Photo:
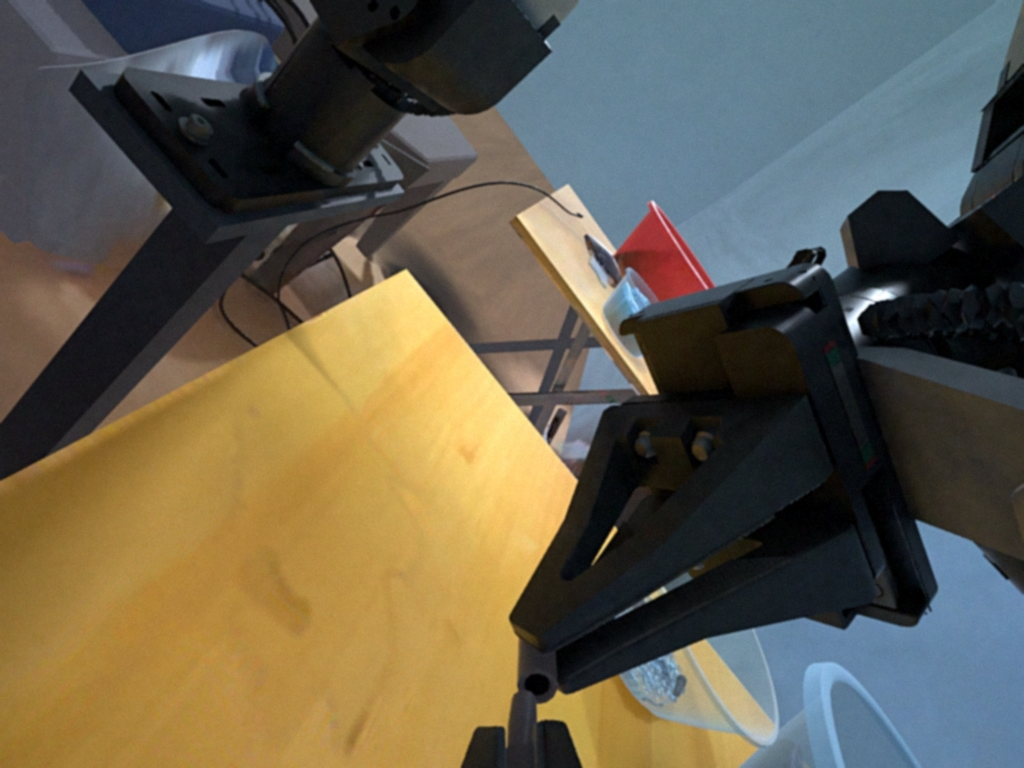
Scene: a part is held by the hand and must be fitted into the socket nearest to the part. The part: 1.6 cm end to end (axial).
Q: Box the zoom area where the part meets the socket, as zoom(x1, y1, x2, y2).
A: zoom(430, 528, 670, 768)
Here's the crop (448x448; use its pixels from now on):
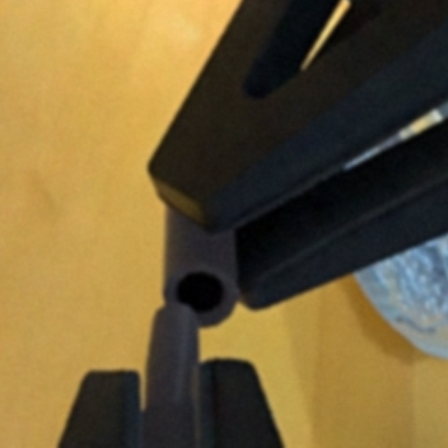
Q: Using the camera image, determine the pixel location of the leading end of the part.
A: (175, 322)
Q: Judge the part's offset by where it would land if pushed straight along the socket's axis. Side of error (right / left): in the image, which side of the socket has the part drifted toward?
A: Left
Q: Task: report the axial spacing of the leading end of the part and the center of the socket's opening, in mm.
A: 14.5 mm
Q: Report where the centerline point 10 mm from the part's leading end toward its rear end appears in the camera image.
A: (170, 409)
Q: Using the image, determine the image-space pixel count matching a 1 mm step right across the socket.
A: 8.9
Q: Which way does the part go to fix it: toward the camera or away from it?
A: Away from the camera, 8.9 mm.
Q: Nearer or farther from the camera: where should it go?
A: farther
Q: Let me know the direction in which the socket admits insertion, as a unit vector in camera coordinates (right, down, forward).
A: [0.05, -0.19, 0.98]
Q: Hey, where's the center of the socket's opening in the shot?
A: (200, 296)
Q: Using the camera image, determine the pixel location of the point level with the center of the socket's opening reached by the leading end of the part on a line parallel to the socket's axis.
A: (179, 224)
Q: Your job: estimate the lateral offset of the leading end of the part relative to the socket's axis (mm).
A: 9.3 mm
